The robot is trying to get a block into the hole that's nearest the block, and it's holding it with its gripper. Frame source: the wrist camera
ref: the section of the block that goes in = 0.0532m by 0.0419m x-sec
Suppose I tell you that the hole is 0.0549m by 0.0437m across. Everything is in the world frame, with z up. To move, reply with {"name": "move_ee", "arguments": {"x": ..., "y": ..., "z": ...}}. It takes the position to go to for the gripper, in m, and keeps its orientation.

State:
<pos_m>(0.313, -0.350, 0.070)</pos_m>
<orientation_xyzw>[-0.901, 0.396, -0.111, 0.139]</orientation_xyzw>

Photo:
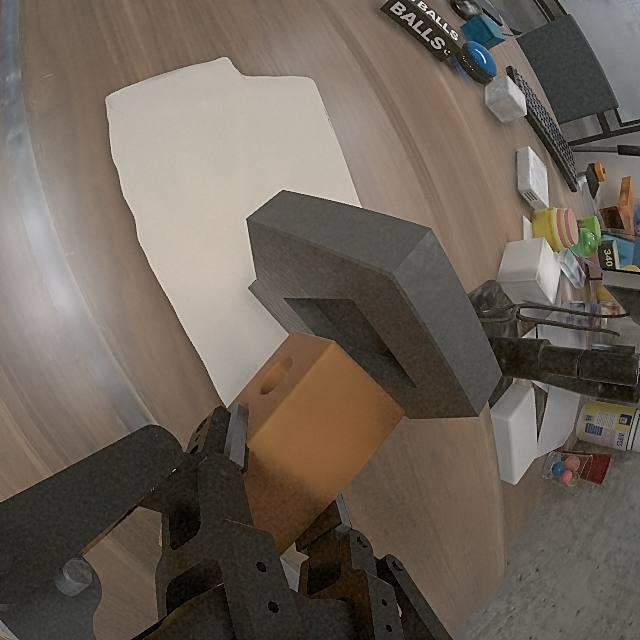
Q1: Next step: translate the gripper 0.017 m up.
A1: {"name": "move_ee", "arguments": {"x": 0.313, "y": -0.350, "z": 0.087}}
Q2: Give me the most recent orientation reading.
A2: [-0.901, 0.396, -0.111, 0.139]
